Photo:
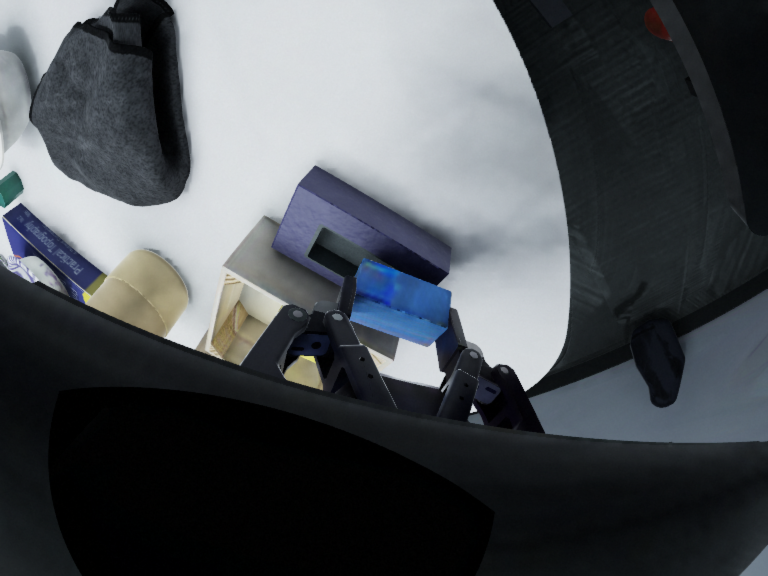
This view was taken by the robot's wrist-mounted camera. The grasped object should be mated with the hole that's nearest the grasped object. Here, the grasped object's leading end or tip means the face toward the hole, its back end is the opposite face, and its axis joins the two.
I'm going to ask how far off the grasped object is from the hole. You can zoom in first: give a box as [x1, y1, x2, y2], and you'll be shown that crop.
[220, 130, 540, 450]
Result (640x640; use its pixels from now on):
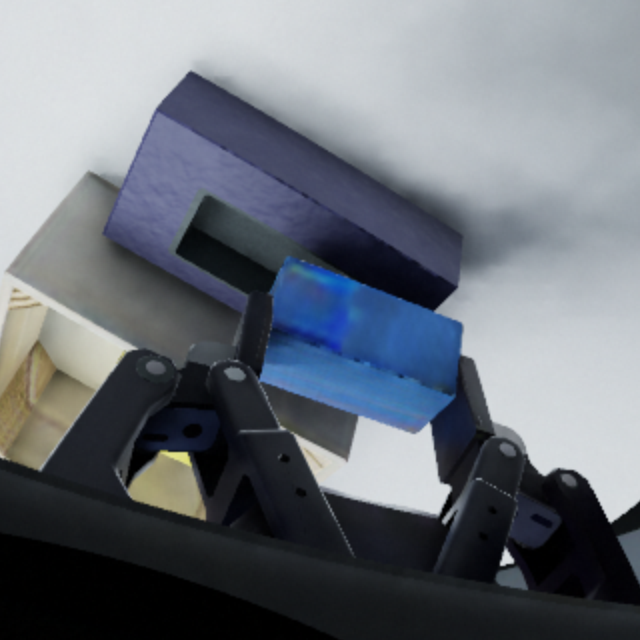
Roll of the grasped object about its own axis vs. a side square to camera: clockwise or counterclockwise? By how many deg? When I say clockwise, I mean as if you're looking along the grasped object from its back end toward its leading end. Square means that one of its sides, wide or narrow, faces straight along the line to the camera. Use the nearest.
clockwise, 15°
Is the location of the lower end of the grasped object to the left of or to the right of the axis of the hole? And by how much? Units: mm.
right, 33.2 mm
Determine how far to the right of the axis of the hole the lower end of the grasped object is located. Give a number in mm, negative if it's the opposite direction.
+33.2
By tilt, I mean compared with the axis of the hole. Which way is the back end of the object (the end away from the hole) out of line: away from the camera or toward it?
Away from the camera
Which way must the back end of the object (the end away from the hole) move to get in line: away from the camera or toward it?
Toward it
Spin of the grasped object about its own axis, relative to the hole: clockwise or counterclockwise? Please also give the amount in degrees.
counterclockwise, 9°
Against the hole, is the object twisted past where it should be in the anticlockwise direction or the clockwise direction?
anticlockwise
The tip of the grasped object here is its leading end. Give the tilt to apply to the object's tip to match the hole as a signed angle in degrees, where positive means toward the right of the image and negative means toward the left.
+3°
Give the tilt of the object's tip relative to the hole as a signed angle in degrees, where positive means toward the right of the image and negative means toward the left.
-3°
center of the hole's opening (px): (268, 269)
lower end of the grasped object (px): (362, 313)
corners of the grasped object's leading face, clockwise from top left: (287, 253), (466, 322), (425, 366), (262, 305)
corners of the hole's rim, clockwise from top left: (205, 193), (369, 288), (324, 337), (173, 252)
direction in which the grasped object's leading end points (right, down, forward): [0.19, -0.78, 0.60]
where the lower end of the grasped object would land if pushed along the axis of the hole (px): (366, 297)
